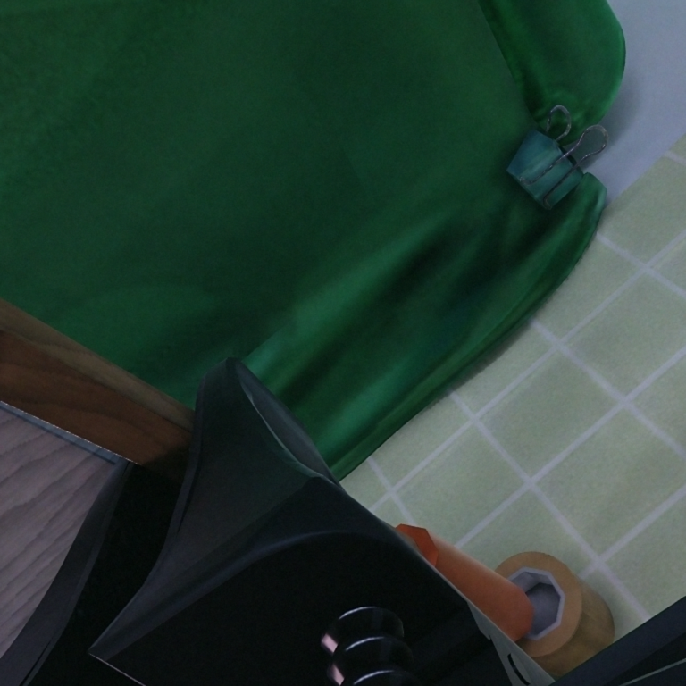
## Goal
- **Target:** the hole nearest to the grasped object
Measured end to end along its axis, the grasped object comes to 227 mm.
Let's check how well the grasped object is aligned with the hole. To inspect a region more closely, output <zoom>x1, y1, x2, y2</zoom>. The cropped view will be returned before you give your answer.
<zoom>380, 496, 570, 686</zoom>
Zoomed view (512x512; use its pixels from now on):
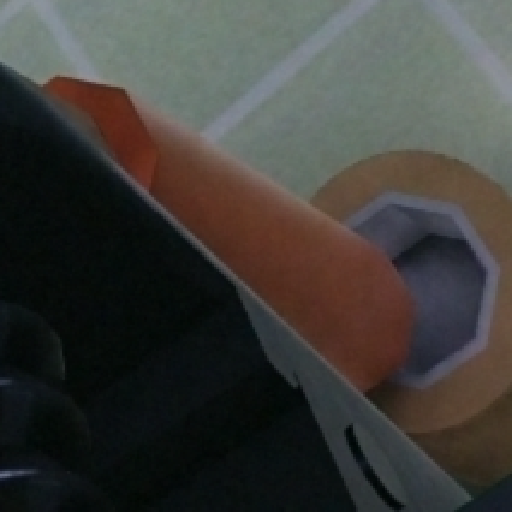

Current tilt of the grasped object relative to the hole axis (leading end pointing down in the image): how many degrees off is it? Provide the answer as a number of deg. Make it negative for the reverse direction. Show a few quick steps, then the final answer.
Leading end at [343, 316]
30 mm back along its center line: [249, 267]
If it were straight, that would be at [232, 249]
The difference has a component of 20.9 px down in the image
At about 9.92 px/mm, that's 20.9 / 9.92 = 2.1 mm
Its back end leans asin(2.1 / 30) = 4° that way, so its leading end points up in the image
So: -4

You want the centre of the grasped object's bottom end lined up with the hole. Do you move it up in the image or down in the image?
up

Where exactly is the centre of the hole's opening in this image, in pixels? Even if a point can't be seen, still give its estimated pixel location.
[404, 287]

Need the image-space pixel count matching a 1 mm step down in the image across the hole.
9.0

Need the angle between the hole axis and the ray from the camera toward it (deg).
24

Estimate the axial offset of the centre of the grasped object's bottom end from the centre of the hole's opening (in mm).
3.9

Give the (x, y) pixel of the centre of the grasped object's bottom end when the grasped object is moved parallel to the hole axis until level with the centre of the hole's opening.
[356, 324]
